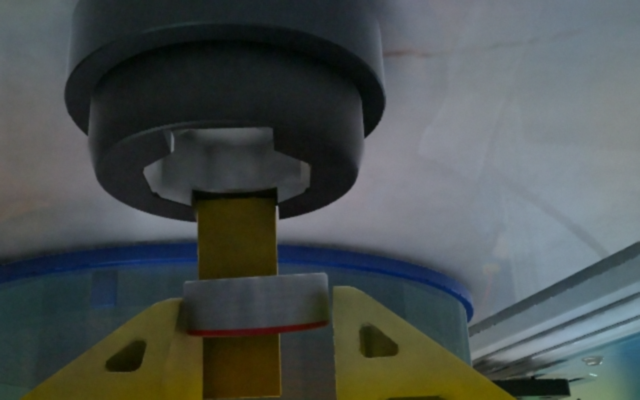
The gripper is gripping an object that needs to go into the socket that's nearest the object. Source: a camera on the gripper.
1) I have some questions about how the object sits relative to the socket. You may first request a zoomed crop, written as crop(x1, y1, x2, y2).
crop(40, 40, 390, 390)
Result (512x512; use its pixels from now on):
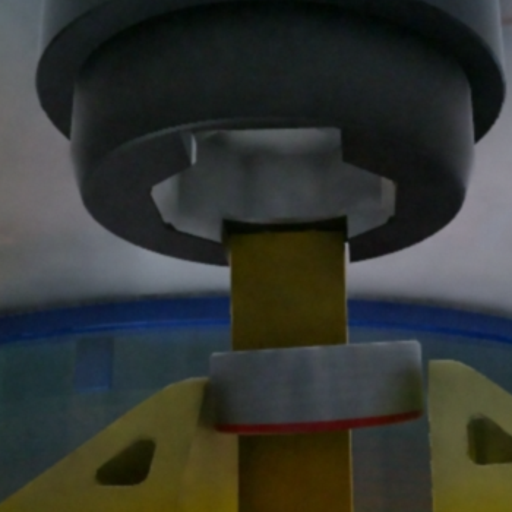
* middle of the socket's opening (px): (274, 199)
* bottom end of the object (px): (315, 346)
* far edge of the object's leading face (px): (312, 346)
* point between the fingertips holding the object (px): (320, 377)
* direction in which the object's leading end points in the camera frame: [-0.06, -0.99, 0.09]
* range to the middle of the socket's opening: 11.8 cm
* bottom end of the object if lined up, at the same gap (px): (274, 340)
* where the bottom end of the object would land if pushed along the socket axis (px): (313, 209)
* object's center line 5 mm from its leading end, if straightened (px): (316, 393)
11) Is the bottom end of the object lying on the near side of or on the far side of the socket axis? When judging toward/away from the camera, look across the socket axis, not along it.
far side
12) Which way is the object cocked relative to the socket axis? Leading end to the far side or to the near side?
near side
